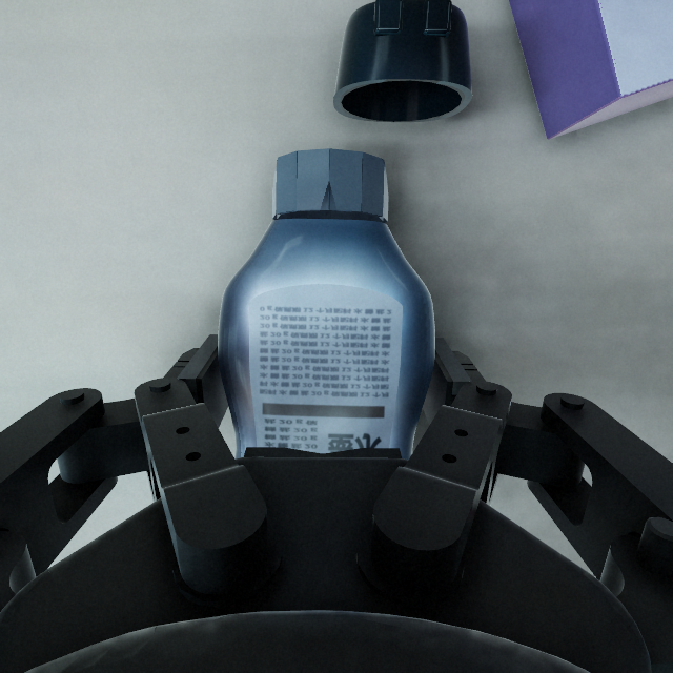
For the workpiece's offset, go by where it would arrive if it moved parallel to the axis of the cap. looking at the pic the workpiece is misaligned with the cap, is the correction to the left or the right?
to the right
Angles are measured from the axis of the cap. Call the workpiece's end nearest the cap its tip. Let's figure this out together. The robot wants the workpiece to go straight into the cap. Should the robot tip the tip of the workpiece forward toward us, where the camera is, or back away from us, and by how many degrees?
Forward toward us, 4.7 degrees.
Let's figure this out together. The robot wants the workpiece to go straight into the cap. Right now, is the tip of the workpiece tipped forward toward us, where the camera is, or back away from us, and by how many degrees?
Back away from us, 4.7 degrees.
